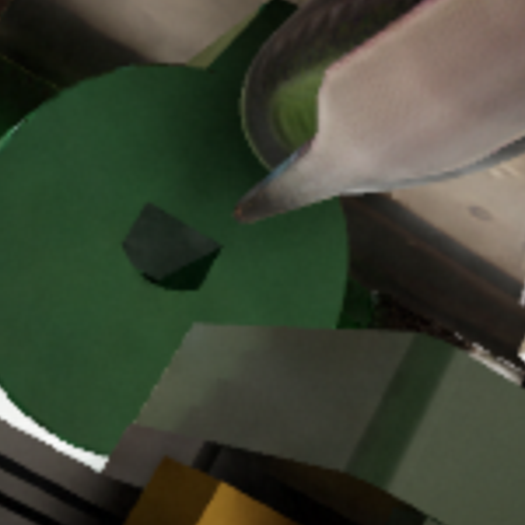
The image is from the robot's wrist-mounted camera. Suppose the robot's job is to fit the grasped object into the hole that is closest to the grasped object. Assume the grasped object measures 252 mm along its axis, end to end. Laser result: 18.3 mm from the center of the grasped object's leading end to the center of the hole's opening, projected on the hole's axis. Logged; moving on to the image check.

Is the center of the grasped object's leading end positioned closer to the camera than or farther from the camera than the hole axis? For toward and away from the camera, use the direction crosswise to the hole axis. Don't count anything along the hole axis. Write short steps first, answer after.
Leading end at [241, 214], hole at [168, 252]
Gap along the axis ≈ 18.3 mm
Pushed straight in, it lands at [196, 239]
Its miss has a component of 31.0 px farther from the camera
Scale that way ≈ 6.55 px/mm
Offset = 31.0 / 6.55 = 4.7 mm
Final answer: Farther

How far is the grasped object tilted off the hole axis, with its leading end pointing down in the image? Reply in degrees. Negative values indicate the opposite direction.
0

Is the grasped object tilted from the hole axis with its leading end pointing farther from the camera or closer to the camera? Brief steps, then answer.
Leading end at [241, 214]
50 mm back along its center line: [401, 126]
If it were straight, that would be at [391, 132]
The difference has a component of 11.6 px farther from the camera
At about 7.13 px/mm, that's 11.6 / 7.13 = 1.6 mm
Its back end leans asin(1.6 / 50) = 2° that way, so its leading end points closer to the camera
Final answer: Closer

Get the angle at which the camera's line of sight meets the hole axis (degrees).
22

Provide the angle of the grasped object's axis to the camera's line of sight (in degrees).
26

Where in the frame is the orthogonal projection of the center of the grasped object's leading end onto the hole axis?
[213, 228]

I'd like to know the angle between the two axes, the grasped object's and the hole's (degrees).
2
